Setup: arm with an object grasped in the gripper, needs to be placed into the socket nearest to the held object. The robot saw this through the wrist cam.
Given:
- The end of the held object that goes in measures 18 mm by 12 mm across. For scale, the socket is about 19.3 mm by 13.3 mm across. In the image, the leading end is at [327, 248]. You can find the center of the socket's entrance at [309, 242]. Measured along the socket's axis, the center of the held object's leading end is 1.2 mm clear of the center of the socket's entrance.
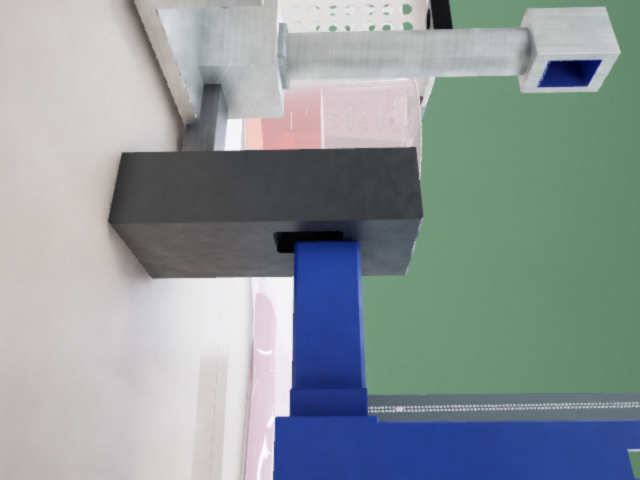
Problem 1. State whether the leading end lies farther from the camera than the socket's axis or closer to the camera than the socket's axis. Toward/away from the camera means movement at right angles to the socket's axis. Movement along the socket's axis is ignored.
farther
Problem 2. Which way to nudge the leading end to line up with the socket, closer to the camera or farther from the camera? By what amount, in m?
closer, 0.002 m
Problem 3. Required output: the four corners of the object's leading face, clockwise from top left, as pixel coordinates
[294, 239], [359, 238], [358, 257], [297, 258]
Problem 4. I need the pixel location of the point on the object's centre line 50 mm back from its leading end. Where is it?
[329, 434]
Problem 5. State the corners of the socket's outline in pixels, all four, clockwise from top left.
[272, 231], [343, 230], [342, 252], [277, 253]
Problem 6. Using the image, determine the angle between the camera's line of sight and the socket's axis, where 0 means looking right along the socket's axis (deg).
63 degrees
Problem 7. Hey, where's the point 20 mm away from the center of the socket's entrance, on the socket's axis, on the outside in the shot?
[308, 309]
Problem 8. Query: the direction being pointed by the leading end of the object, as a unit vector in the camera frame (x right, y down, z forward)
[0.00, -0.89, 0.46]
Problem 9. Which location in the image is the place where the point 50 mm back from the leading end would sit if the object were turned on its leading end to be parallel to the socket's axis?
[329, 434]
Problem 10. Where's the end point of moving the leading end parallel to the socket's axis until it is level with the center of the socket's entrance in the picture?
[327, 245]
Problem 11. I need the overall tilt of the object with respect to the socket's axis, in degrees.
0 degrees
